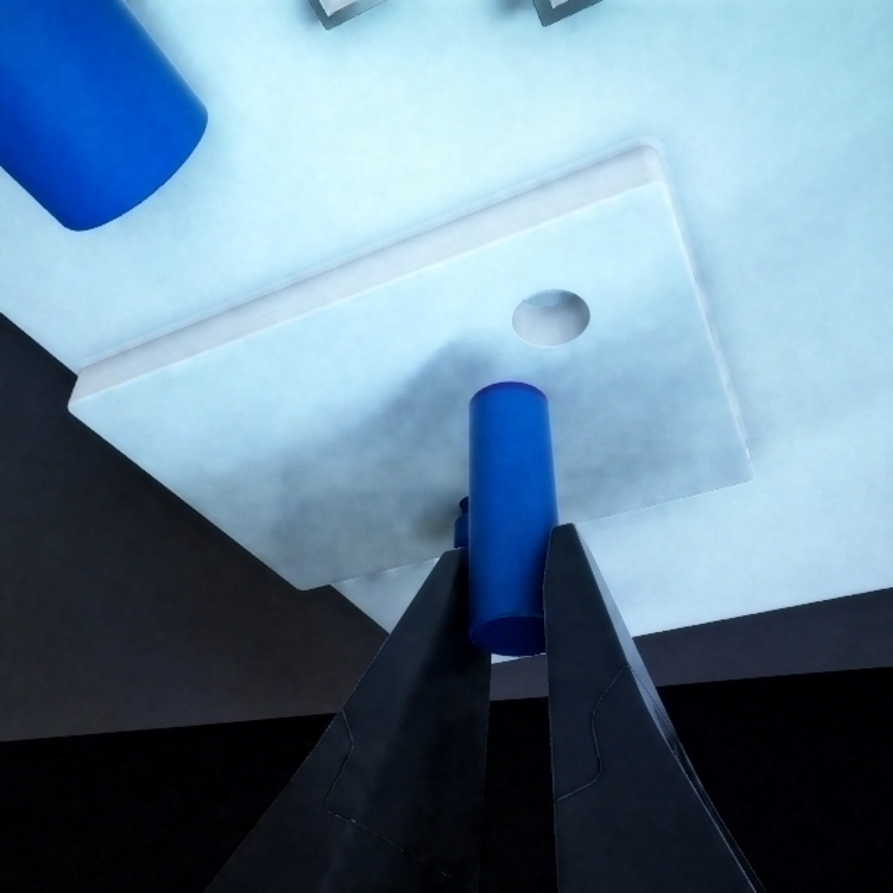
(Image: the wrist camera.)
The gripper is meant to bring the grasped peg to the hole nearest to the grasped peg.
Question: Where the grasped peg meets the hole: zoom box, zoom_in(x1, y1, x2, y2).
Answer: zoom_in(140, 240, 660, 760)
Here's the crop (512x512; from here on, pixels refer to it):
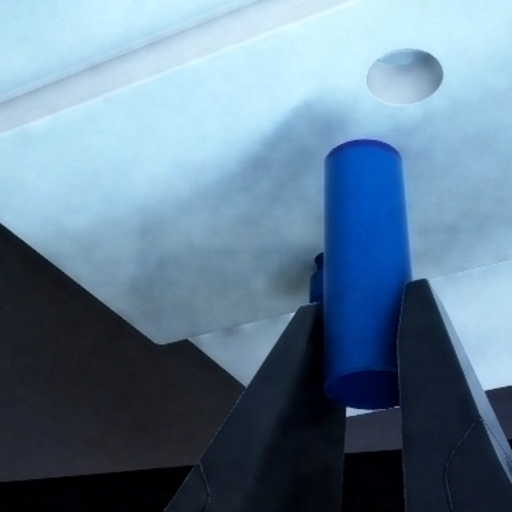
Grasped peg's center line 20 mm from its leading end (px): (366, 245)
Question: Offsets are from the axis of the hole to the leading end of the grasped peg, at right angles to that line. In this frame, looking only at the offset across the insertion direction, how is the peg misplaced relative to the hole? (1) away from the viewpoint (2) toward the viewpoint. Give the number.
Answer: 2
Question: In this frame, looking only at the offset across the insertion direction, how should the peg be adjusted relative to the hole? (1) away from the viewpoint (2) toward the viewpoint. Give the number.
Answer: 1
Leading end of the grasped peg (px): (363, 164)
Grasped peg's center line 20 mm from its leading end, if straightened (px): (368, 245)
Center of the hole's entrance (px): (404, 78)
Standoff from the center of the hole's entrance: 26 mm
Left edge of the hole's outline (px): (366, 82)
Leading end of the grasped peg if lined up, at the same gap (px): (414, 166)
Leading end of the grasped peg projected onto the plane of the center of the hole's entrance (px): (357, 76)
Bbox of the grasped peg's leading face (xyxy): [323, 137, 403, 189]
